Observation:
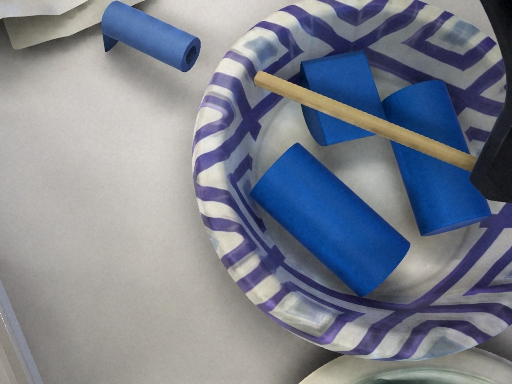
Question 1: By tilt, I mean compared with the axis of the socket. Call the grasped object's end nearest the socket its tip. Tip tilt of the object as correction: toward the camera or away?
As correction, the tip should be tilted 6° toward the camera.
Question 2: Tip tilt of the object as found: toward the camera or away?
As found, the tip is tilted 6° away from the camera.
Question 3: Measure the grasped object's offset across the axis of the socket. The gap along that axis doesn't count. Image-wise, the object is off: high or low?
High
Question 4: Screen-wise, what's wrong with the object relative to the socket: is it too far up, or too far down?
It's too far up on the screen.
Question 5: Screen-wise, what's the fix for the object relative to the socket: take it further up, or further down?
Take it further down on the screen.
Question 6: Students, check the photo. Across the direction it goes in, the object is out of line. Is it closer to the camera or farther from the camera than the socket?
Closer
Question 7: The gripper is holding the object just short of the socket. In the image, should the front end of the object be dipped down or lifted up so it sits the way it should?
up
